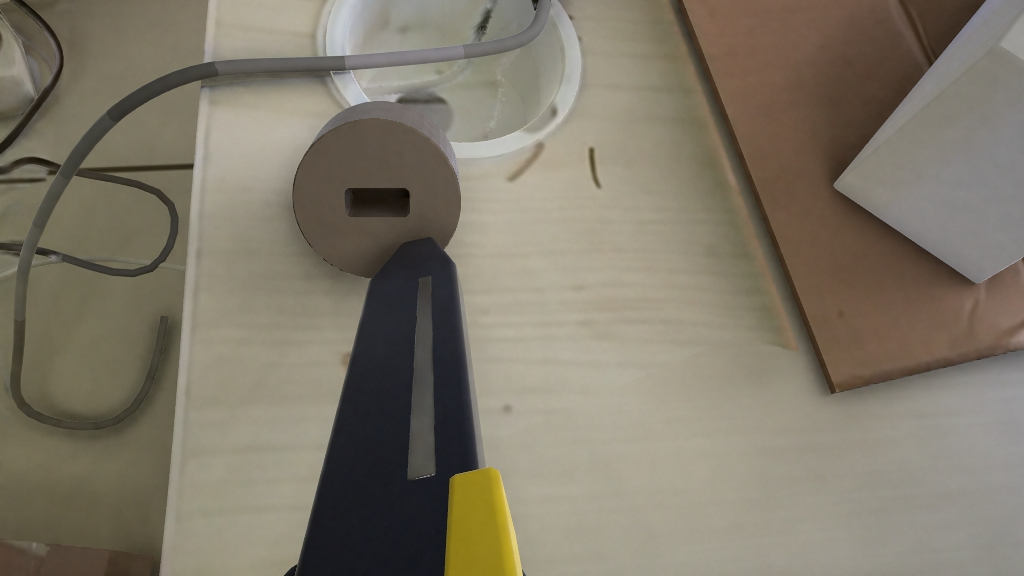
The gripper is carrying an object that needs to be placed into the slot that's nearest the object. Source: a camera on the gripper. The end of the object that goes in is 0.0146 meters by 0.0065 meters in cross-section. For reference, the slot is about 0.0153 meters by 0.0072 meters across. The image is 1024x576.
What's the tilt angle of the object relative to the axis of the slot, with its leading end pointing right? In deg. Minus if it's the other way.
0
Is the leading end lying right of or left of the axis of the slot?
Right
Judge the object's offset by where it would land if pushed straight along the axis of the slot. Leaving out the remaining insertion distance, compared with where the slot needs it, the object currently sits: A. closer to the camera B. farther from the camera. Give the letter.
B
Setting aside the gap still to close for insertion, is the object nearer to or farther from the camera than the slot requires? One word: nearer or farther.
farther
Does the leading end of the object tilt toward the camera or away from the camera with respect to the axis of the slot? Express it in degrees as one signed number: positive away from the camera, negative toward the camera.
-1
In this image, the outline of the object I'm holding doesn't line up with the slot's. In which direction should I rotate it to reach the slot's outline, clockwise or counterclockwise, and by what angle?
Clockwise, 13°.
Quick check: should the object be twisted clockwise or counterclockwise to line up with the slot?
clockwise
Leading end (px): (418, 244)
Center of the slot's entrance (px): (377, 202)
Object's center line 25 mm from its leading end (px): (416, 286)
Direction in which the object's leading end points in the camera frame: [-0.09, -0.40, 0.91]
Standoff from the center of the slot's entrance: 4.6 mm
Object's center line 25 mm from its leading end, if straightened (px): (415, 284)
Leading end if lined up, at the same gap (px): (376, 208)
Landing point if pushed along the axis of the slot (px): (418, 237)
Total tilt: 1°
